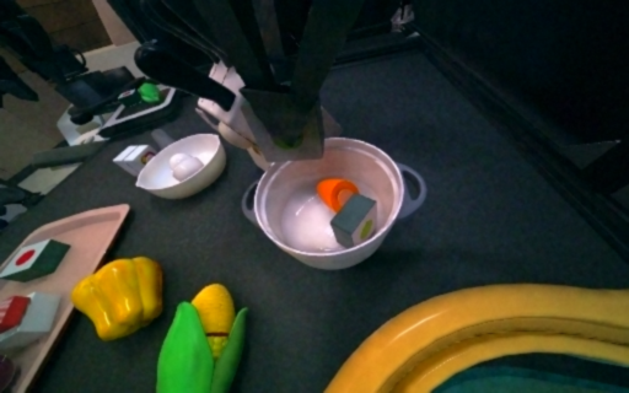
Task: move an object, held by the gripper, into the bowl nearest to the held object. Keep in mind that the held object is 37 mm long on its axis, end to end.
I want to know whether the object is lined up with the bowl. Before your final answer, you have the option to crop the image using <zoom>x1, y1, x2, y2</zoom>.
<zoom>150, 70, 440, 360</zoom>
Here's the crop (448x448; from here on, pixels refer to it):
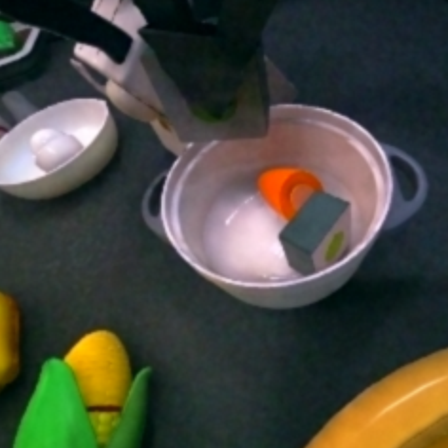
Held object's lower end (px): [226, 123]
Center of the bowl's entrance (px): [268, 175]
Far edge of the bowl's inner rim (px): [248, 112]
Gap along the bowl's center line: 35.4 mm
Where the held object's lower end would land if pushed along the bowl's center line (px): [244, 177]
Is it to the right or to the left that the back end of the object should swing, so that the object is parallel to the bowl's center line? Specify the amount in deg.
Left, 2°
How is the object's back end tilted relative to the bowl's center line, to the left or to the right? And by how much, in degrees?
Right, 2°
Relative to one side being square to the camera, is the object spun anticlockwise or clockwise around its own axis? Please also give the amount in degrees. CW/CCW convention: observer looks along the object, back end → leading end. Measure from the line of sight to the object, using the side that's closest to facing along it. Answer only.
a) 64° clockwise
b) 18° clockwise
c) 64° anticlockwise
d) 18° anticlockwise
b
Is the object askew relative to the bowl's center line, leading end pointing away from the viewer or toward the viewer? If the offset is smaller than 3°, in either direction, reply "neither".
neither
